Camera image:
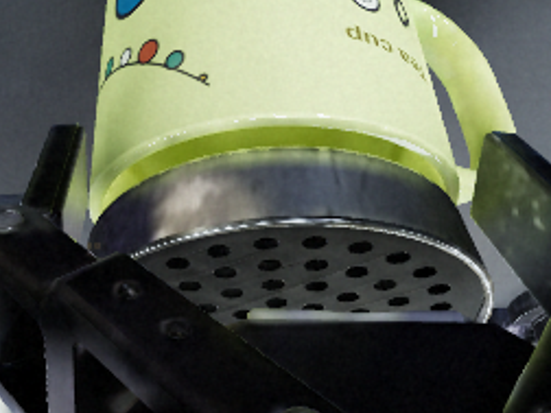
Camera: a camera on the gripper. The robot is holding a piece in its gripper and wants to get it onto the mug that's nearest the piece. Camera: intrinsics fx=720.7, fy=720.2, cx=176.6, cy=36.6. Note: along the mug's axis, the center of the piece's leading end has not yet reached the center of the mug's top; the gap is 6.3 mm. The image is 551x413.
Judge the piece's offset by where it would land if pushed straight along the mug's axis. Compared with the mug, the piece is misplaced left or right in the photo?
Left

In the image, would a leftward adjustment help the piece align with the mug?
No

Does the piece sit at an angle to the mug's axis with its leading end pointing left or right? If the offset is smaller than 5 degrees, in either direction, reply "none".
none

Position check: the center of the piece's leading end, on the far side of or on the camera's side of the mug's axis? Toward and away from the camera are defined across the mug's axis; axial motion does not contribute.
far side

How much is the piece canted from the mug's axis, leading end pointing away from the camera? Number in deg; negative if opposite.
5

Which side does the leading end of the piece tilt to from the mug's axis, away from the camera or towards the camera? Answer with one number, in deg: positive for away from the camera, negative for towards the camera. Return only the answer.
5
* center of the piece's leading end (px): [271, 249]
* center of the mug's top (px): [272, 217]
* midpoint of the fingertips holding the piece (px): [272, 143]
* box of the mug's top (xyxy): [89, 117, 461, 284]
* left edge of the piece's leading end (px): [91, 263]
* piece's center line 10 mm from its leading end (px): [276, 291]
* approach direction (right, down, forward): [0.00, -0.77, 0.64]
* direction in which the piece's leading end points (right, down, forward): [-0.01, -0.72, 0.70]
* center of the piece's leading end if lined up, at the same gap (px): [274, 242]
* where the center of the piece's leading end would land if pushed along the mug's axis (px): [269, 224]
